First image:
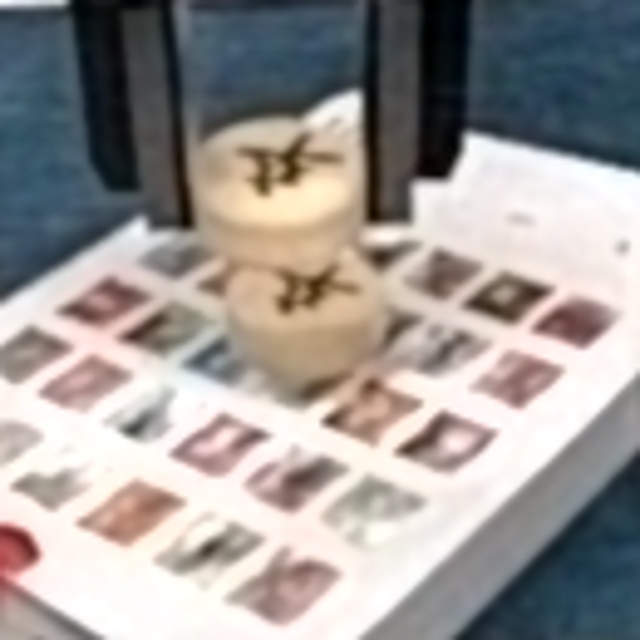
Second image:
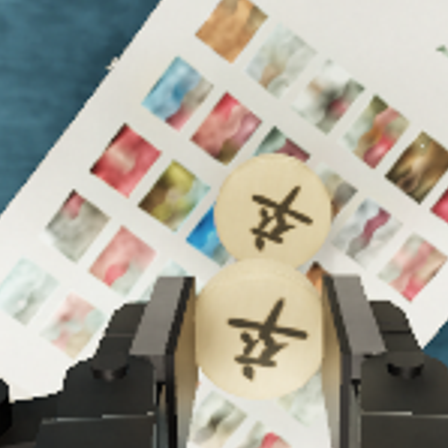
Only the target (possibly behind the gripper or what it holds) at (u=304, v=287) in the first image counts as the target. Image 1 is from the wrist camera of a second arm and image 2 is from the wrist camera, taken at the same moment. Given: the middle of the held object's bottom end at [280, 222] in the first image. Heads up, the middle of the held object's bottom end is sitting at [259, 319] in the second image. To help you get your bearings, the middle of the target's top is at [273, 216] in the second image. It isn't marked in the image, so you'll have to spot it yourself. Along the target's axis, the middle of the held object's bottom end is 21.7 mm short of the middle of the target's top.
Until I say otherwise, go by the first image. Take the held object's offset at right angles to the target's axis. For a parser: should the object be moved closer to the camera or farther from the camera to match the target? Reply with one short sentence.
It should be moved farther from the camera.
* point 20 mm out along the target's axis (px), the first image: [301, 175]
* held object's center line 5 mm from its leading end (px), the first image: [279, 193]
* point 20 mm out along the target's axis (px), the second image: [274, 232]
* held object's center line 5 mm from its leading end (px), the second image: [259, 328]
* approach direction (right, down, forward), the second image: [-0.02, -0.16, 0.99]
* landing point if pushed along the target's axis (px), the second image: [259, 292]
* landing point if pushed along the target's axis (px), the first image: [285, 348]

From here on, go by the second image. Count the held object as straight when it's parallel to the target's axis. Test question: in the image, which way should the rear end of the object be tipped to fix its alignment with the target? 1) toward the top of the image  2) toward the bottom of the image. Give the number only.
1
